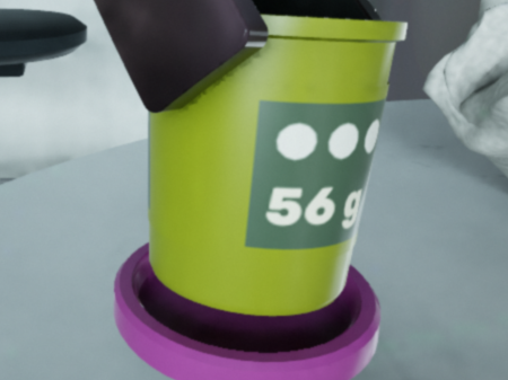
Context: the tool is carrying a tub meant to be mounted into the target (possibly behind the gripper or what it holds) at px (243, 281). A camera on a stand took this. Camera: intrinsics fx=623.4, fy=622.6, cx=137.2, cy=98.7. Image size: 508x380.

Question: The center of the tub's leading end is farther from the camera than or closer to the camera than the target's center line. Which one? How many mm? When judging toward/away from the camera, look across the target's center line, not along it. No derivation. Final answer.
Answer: Farther, 0.2 mm

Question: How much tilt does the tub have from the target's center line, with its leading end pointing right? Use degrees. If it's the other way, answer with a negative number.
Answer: -1

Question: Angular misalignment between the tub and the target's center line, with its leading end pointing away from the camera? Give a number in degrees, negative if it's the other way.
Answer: -6

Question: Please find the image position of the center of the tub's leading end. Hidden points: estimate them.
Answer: (244, 270)

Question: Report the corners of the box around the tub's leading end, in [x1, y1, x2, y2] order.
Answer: [148, 235, 344, 317]

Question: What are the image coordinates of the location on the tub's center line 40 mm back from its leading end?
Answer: (261, 65)

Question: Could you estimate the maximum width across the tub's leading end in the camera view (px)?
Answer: 198 px

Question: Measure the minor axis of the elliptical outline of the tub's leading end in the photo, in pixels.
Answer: 78 px

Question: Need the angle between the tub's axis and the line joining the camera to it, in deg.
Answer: 67°

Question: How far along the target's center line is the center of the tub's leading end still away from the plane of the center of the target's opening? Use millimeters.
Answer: 2.2 mm

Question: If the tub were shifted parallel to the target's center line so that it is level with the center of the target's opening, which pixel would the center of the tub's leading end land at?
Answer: (243, 280)

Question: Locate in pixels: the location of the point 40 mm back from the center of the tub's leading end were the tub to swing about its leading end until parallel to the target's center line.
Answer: (255, 68)
